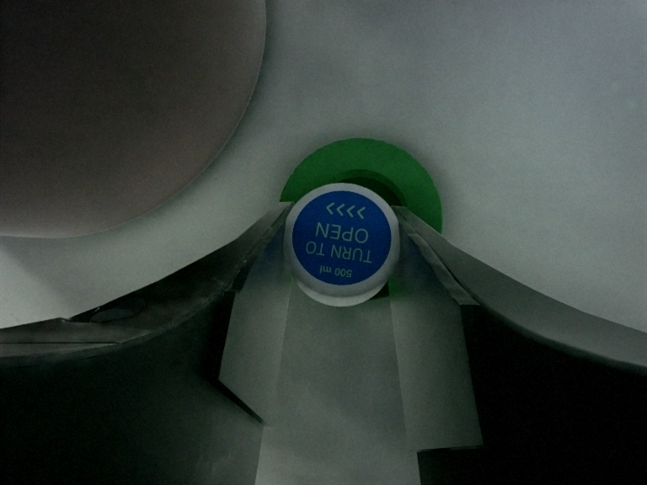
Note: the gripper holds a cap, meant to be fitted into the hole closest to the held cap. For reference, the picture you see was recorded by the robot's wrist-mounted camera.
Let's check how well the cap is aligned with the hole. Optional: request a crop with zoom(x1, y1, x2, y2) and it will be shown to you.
zoom(160, 90, 470, 400)
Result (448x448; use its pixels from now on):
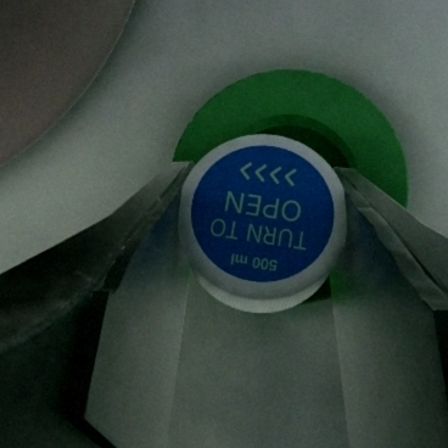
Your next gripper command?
Tilt the cap's tail end 3.6 degrees to the left and 10.8 degrees toward the bottom of the picture, pivoting on its lower end. Move the cap 5.1 mm to the right and 12.4 mm toward the top of the picture. Then slide it straight in.
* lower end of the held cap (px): (261, 236)
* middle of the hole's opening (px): (286, 184)
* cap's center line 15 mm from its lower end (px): (262, 213)
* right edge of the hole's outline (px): (359, 183)
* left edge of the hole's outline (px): (215, 185)
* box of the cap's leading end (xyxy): [184, 164, 338, 312]
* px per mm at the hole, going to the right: 4.5
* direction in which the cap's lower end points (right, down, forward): [0.03, 0.28, 0.96]
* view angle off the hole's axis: 9.0 degrees
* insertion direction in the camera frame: [0.09, 0.10, 0.99]
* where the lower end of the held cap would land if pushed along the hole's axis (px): (264, 240)
